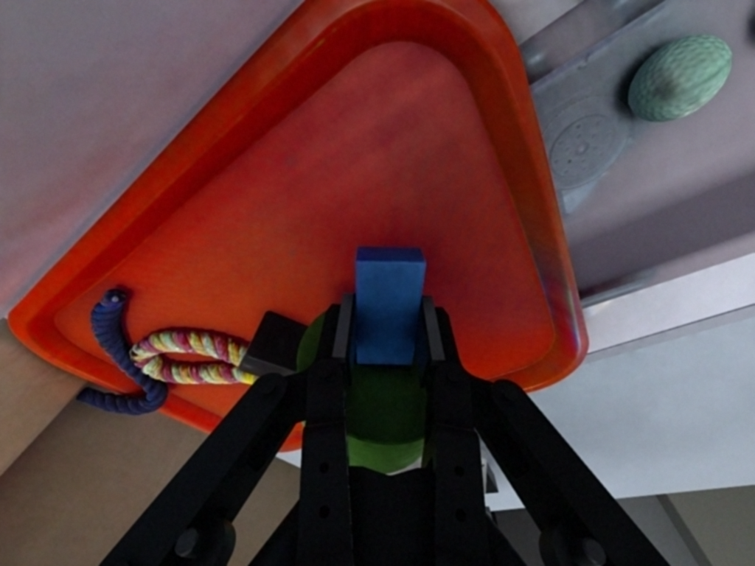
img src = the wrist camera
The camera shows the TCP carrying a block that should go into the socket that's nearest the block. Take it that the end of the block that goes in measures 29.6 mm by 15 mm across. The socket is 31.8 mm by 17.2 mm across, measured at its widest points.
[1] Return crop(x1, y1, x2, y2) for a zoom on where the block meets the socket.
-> crop(270, 220, 500, 450)
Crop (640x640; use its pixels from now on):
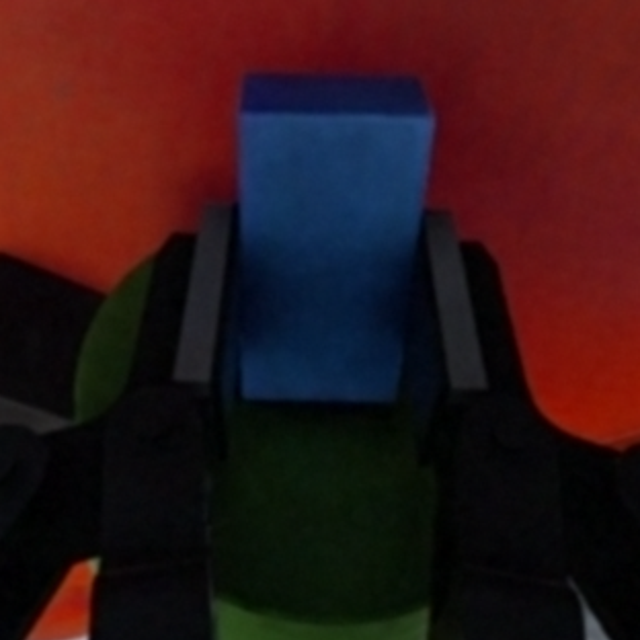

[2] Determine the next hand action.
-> Swing the block's rear end 9.6° to the right and 6.4° toward the viewer, pivoting on its leading end. Shift the block 0.0008 m to the left and 0.0025 m away from the viewer. Then slide it straight in.

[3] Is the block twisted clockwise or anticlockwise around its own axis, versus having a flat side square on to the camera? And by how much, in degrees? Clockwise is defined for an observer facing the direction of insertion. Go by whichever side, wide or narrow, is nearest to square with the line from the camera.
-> 3.0° anticlockwise

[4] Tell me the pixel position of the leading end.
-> (317, 374)

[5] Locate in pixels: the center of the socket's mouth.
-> (313, 373)

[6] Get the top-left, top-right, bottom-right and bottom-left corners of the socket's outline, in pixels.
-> (240, 329), (388, 349), (392, 420), (231, 399)

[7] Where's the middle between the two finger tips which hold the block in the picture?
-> (324, 267)

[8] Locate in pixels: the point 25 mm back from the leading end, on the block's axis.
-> (323, 274)

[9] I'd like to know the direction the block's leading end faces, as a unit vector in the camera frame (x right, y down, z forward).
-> [-0.03, 0.86, 0.51]

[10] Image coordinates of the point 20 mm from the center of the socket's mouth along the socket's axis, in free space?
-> (332, 308)

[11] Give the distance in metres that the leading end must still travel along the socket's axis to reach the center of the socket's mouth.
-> 0.0033 m

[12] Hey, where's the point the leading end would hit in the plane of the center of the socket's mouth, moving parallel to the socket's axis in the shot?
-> (314, 384)

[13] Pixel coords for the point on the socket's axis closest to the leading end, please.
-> (316, 363)

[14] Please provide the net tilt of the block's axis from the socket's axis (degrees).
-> 11.5
